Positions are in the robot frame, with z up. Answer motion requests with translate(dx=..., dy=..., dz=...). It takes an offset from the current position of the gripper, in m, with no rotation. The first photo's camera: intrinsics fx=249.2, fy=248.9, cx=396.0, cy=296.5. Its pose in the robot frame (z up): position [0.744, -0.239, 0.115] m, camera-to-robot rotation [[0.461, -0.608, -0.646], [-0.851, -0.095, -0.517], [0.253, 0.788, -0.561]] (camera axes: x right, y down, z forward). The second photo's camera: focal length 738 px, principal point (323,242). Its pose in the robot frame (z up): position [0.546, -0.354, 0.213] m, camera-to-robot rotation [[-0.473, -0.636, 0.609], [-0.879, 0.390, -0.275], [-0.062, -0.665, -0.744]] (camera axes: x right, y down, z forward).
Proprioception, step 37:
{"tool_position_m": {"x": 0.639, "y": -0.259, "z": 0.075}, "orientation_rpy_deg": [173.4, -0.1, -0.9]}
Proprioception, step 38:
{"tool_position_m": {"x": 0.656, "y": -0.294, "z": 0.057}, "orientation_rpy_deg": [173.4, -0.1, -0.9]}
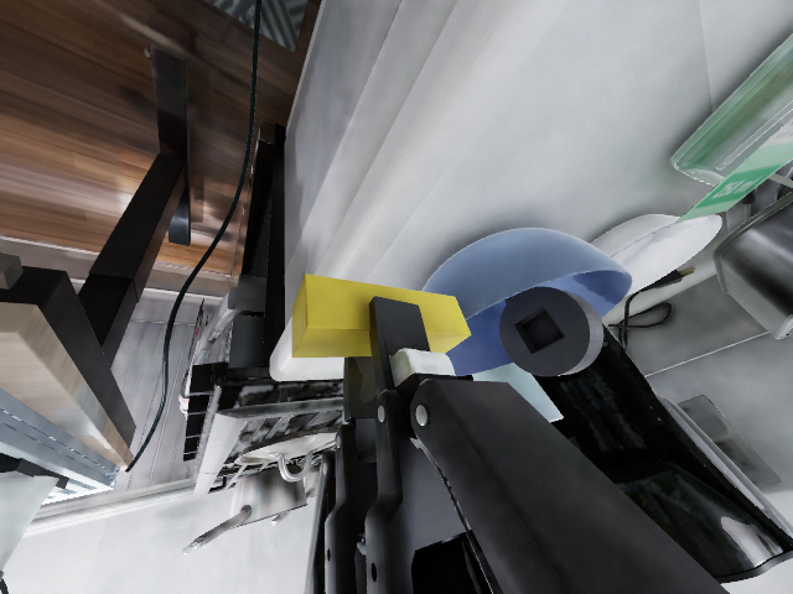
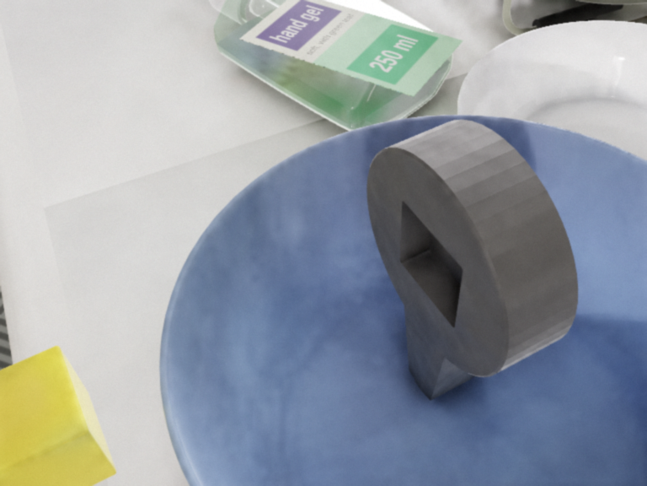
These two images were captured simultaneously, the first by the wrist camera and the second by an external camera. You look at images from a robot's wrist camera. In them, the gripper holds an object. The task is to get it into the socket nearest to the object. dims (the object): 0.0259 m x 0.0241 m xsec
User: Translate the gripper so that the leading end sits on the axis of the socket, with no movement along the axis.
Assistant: translate(dx=-0.003, dy=0.000, dz=-0.002)

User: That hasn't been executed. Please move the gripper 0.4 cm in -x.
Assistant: translate(dx=-0.004, dy=0.000, dz=0.000)

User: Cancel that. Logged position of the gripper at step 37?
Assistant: {"x": 0.639, "y": -0.259, "z": 0.075}

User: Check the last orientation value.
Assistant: [173.4, -0.1, -0.9]
